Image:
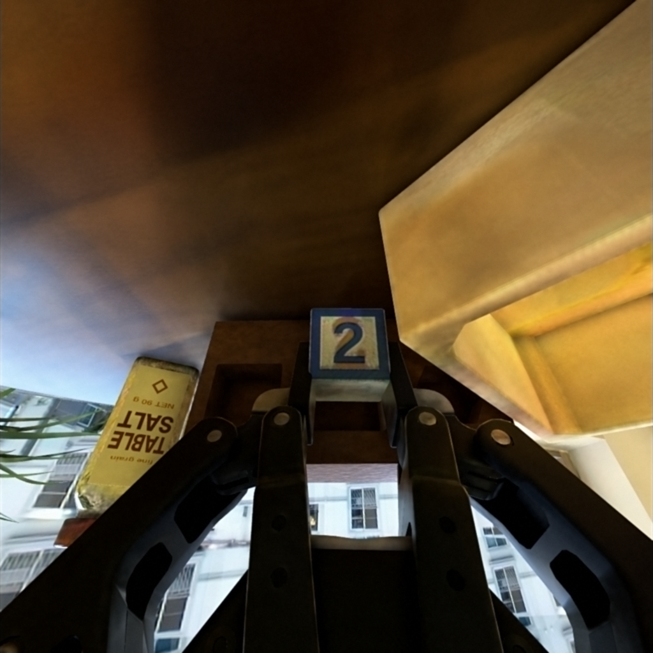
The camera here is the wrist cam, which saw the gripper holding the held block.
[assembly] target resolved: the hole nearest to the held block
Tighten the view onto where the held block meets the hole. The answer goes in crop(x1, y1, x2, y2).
crop(300, 270, 500, 470)
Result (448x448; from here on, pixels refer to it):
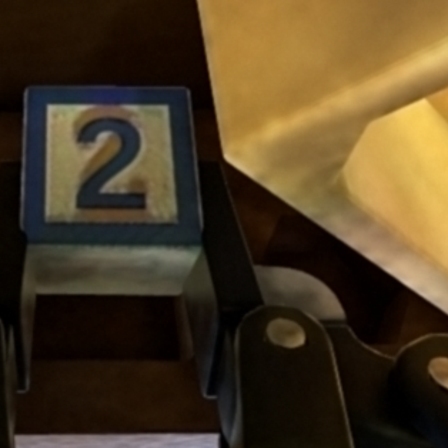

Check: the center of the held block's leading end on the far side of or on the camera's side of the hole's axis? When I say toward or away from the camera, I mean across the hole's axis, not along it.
Far side

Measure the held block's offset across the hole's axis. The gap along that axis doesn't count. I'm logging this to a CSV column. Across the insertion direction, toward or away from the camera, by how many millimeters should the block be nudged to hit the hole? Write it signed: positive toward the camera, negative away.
8.1

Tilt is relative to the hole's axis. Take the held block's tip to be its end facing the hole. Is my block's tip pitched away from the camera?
Yes.

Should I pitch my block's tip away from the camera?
No.

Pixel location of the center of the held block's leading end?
(105, 222)

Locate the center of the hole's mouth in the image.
(103, 278)

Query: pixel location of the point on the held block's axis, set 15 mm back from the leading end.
(108, 194)

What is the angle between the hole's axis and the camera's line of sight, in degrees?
25

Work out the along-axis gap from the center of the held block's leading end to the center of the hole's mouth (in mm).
9.6

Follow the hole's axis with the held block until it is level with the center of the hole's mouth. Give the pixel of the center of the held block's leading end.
(104, 243)
